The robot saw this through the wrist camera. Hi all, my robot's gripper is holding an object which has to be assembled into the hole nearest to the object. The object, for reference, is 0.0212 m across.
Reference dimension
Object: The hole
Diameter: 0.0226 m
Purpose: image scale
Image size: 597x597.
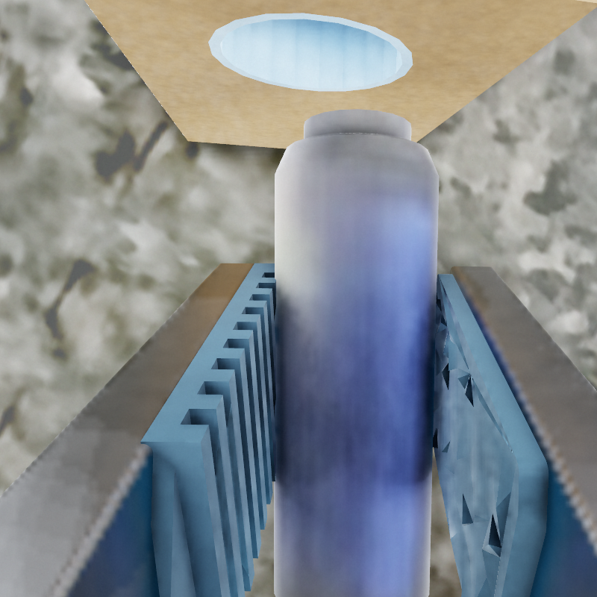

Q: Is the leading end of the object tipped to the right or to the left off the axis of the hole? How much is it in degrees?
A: Left, 1 degree

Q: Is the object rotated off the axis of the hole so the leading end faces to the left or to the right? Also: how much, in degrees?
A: Left, 1 degree

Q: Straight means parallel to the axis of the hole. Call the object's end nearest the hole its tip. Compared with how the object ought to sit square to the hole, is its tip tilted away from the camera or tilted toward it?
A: Away from the camera
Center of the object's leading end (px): (357, 127)
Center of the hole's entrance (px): (312, 59)
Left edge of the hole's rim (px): (221, 53)
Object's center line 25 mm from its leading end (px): (355, 319)
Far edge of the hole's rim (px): (315, 88)
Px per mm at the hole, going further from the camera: 2.9
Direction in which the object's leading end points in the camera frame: [0.01, -1.00, -0.07]
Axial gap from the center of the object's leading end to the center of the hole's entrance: 8 mm
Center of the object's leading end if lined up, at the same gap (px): (310, 124)
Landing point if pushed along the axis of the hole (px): (360, 62)
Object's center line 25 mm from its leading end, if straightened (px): (349, 318)
